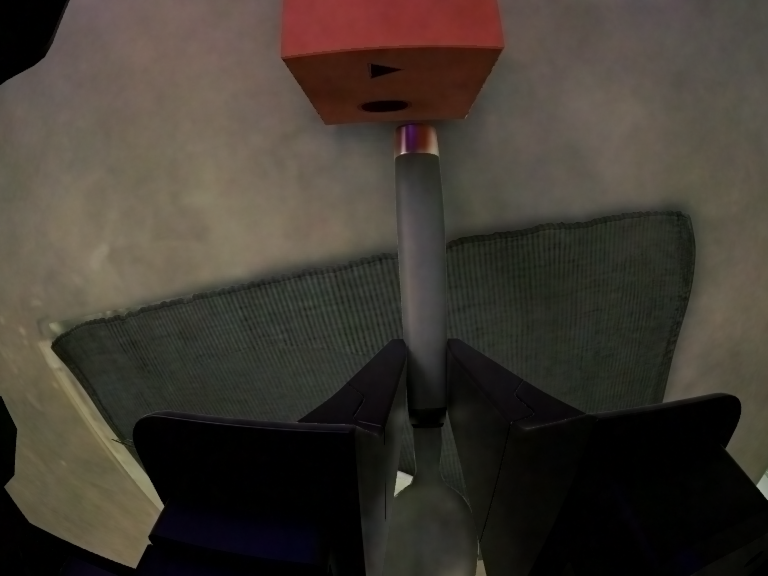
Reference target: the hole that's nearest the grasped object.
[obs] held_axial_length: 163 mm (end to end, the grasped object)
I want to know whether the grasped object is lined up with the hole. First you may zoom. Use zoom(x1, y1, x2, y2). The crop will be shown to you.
zoom(330, 60, 530, 260)
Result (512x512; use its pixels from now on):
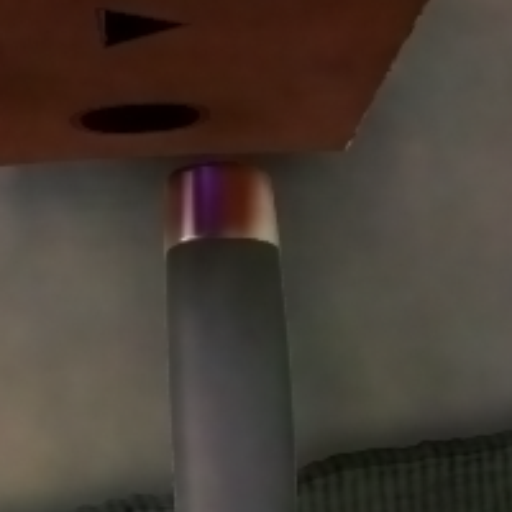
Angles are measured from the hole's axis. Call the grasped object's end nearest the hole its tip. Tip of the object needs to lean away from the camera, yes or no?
No
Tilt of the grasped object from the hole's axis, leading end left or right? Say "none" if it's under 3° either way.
none
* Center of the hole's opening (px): (140, 119)
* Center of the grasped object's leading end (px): (217, 179)
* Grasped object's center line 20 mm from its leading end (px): (225, 308)
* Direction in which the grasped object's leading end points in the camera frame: [-0.02, -0.98, 0.21]
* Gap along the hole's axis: 9 mm
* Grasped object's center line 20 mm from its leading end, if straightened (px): (225, 323)
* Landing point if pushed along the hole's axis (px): (213, 114)
